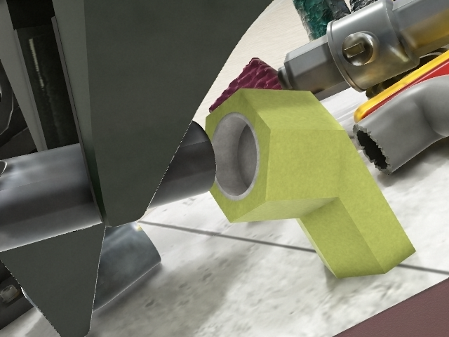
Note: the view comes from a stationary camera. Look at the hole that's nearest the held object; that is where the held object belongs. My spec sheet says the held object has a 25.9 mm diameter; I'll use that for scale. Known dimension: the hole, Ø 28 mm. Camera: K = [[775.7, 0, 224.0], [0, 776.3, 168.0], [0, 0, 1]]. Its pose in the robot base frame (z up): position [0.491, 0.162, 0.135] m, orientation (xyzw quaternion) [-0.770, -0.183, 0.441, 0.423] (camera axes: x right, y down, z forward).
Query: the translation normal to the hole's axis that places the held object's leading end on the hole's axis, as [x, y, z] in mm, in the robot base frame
[0.2, -0.1, -0.1]

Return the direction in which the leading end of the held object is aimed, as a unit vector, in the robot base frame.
[0.00, 0.92, -0.39]

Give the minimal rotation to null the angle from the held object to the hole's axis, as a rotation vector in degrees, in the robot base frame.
[-11, 0, 0]

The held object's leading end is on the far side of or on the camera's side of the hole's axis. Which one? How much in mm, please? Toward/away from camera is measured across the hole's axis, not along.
Far side, 0.3 mm

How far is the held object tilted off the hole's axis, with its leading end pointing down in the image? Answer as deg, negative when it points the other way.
-11

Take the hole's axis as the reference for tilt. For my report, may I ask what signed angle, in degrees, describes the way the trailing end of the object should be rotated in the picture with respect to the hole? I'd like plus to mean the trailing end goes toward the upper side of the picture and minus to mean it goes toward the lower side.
+11°

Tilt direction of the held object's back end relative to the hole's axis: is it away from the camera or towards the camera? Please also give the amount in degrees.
Towards, 1°
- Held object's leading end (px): (194, 156)
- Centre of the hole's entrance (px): (233, 156)
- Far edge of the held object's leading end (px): (175, 157)
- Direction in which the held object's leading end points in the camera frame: [0.81, -0.22, 0.55]

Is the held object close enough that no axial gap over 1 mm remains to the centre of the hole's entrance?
No
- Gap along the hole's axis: 16.0 mm
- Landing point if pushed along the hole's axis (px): (233, 156)
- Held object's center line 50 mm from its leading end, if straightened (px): (55, 158)
